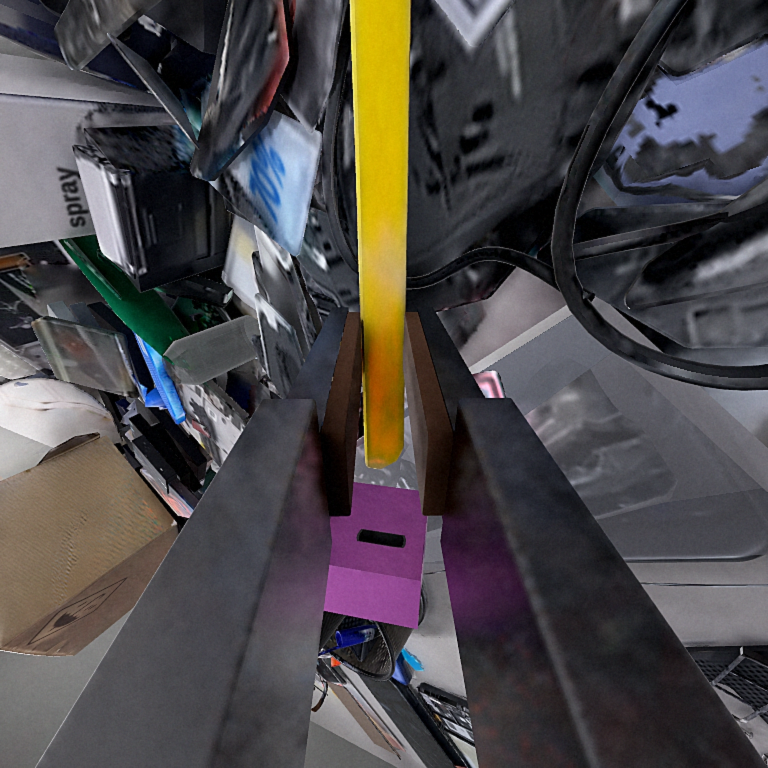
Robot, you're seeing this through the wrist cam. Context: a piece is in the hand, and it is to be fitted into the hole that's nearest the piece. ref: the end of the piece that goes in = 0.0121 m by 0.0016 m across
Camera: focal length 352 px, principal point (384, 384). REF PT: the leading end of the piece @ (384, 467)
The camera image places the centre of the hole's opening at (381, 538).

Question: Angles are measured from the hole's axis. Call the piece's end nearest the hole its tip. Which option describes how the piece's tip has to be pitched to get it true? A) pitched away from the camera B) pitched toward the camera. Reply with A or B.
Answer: A

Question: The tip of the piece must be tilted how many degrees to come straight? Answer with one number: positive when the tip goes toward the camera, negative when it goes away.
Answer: -2°

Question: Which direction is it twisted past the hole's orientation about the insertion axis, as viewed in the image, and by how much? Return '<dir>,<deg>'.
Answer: counterclockwise,34

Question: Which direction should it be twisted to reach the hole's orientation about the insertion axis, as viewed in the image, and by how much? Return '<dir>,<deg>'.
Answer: clockwise,34

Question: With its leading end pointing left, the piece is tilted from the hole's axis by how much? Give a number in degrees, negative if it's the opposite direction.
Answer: 1

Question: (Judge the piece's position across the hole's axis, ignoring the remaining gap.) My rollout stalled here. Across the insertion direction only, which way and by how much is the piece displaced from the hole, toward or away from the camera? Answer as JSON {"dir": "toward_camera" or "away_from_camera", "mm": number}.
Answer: {"dir": "away_from_camera", "mm": 3.8}

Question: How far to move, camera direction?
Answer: 3.8 mm toward the camera.

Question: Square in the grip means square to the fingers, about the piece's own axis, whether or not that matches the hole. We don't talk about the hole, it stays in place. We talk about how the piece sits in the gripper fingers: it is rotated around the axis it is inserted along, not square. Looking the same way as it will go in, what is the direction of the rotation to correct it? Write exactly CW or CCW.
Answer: CW

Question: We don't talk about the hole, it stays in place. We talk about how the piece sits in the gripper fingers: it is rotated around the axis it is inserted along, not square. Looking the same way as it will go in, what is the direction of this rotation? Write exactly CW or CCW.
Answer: CCW

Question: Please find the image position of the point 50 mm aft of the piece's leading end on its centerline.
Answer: (382, 302)

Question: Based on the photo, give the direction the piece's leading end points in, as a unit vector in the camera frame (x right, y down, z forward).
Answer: [0.01, 0.86, 0.51]

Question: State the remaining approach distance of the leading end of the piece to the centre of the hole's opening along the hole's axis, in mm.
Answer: 28.6 mm

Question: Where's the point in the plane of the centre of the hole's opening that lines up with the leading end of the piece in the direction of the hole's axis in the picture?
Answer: (385, 528)
